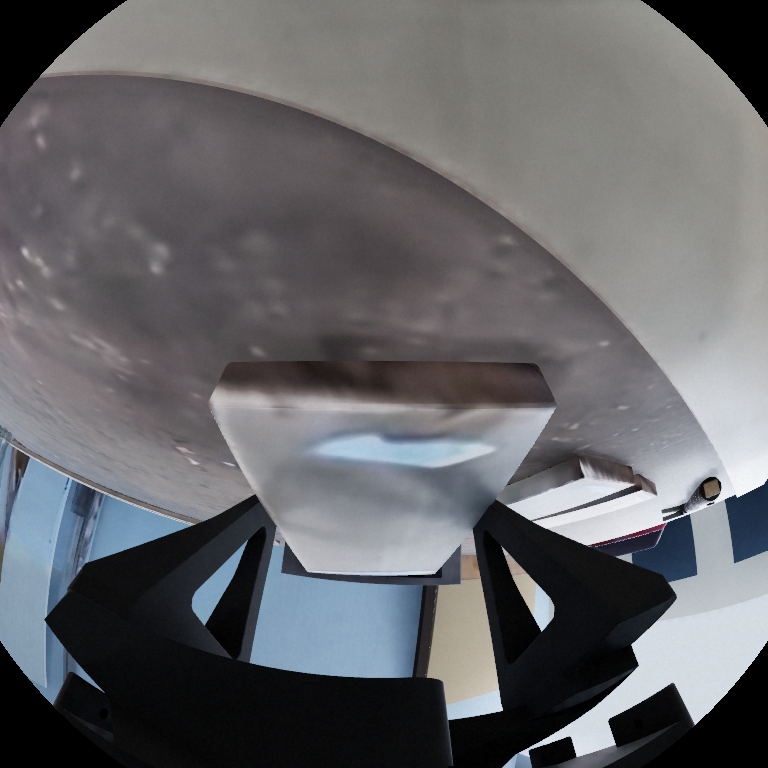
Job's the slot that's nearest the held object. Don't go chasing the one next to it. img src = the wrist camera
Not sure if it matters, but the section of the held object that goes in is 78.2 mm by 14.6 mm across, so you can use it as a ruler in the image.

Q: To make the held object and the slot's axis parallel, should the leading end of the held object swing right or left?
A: Left
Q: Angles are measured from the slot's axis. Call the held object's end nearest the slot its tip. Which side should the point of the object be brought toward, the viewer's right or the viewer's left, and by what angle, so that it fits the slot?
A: The viewer's left, 13°
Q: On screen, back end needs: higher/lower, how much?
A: Lower, 13°
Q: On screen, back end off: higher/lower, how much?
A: Higher, 13°
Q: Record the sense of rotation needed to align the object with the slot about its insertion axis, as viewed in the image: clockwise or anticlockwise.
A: clockwise
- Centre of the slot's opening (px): (387, 565)
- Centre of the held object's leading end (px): (370, 564)
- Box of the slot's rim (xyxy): [326, 548, 442, 577]
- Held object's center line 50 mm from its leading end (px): (370, 540)
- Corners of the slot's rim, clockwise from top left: (328, 548), (442, 556), (441, 577), (326, 571)
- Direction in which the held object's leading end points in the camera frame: [-0.04, 0.72, 0.69]
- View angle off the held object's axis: 14°
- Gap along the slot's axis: 13.3 mm
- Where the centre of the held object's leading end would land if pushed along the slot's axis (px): (365, 564)
